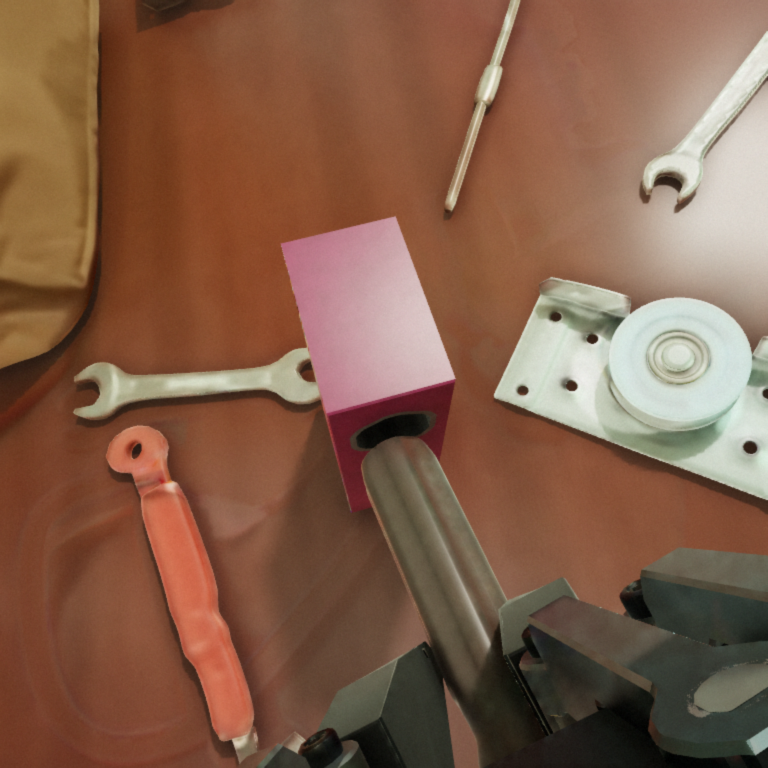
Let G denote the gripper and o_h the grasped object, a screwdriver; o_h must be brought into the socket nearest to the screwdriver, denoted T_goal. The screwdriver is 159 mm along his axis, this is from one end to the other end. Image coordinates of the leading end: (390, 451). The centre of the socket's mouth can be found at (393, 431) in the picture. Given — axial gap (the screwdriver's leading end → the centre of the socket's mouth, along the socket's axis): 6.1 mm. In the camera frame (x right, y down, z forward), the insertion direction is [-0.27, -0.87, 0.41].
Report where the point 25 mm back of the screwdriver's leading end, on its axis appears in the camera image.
(425, 529)
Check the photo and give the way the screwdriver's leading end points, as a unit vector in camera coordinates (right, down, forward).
[-0.34, -0.69, 0.64]
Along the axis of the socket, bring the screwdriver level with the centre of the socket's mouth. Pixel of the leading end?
(383, 430)
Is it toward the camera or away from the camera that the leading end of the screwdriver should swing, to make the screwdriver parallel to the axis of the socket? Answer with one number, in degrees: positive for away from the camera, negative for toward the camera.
-16
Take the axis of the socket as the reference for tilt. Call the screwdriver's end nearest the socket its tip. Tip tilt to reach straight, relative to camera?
16° toward the camera.
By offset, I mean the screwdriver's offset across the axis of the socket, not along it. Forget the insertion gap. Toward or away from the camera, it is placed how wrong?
Too much toward the camera
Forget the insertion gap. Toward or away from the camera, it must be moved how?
Away from the camera
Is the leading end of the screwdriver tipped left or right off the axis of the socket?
left
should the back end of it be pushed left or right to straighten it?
left
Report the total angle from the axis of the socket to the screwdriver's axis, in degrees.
17
